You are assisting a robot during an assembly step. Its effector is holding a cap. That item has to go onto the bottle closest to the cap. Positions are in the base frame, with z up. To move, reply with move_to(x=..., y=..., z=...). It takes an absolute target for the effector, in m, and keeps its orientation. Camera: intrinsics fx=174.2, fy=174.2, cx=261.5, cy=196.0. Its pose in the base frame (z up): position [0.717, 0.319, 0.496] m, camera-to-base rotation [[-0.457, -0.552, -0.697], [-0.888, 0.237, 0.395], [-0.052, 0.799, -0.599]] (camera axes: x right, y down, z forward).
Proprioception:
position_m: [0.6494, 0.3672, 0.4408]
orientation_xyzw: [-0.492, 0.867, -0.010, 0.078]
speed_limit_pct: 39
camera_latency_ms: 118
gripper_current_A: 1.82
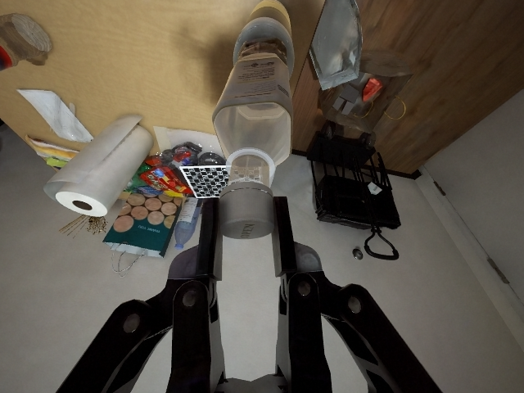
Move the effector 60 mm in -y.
move_to(x=0.6494, y=0.3072, z=0.4408)
